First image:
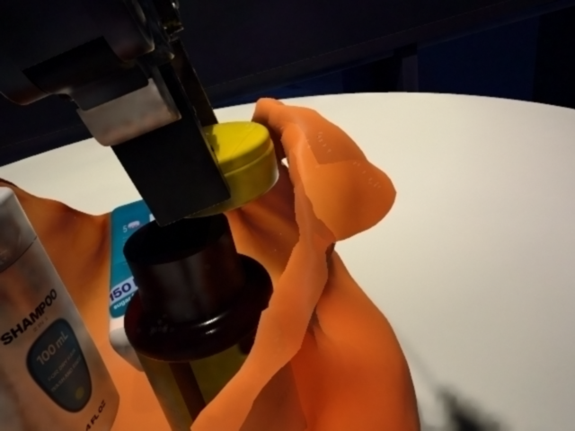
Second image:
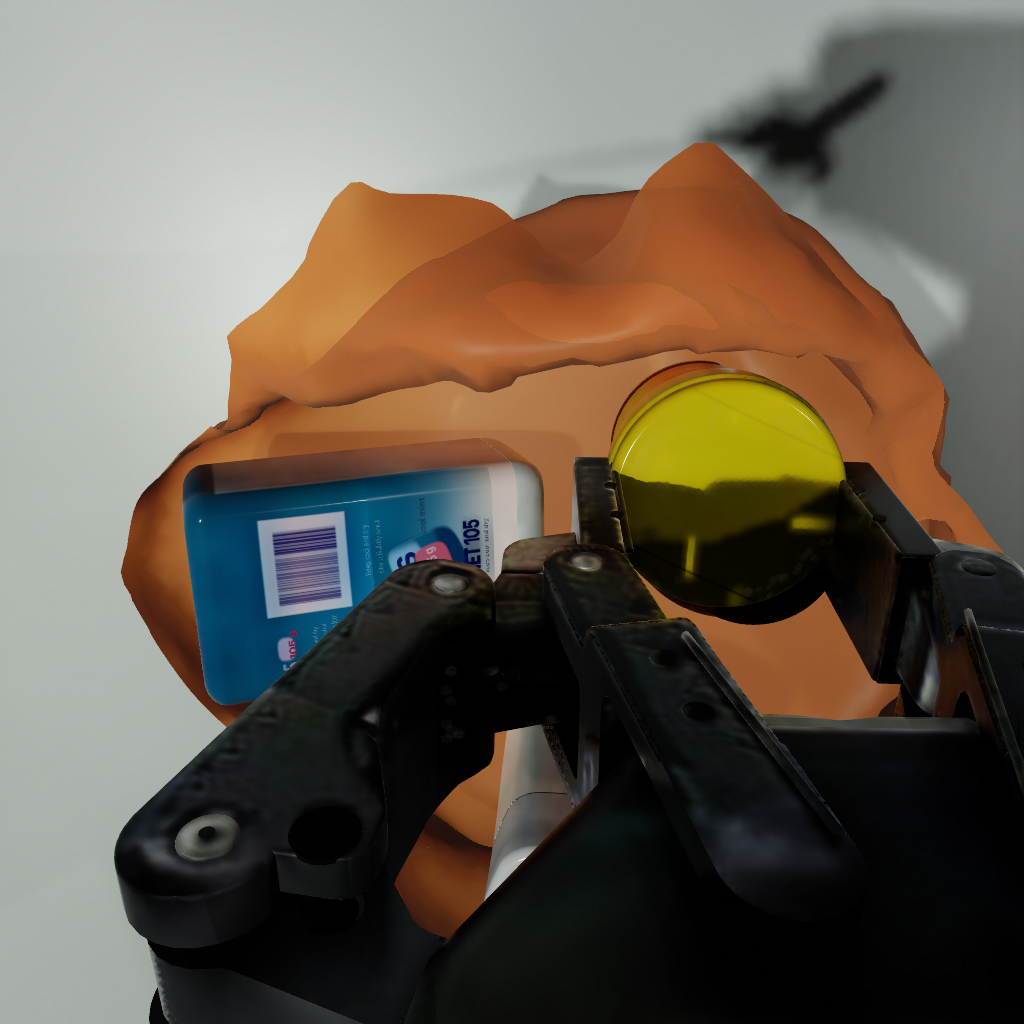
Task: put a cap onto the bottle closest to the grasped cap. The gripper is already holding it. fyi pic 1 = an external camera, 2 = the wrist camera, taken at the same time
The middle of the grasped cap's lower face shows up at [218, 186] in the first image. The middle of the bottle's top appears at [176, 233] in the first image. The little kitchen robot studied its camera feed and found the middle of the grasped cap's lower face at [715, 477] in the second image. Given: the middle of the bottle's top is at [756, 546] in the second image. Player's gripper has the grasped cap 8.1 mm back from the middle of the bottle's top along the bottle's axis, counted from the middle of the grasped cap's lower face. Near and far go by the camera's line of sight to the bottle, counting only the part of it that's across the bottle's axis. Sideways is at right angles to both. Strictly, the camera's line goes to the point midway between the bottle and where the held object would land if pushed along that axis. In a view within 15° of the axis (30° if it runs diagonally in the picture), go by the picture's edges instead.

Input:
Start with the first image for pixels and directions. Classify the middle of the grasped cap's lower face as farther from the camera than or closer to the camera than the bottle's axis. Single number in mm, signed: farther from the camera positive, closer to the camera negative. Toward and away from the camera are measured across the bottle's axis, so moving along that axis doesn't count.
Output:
7.8
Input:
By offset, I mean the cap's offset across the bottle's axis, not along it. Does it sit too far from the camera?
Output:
Yes.
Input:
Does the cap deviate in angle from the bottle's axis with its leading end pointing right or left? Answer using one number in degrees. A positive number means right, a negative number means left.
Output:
1.1
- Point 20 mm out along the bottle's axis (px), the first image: [155, 174]
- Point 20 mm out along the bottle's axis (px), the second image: [777, 580]
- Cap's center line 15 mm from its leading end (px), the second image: [727, 499]
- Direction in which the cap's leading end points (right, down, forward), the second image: [0.06, -0.28, 0.96]
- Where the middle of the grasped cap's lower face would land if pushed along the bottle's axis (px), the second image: [709, 467]
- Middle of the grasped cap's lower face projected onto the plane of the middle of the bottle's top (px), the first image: [224, 208]
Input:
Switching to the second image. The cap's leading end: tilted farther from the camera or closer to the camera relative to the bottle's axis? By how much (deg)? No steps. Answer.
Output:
Closer, 0.9 deg
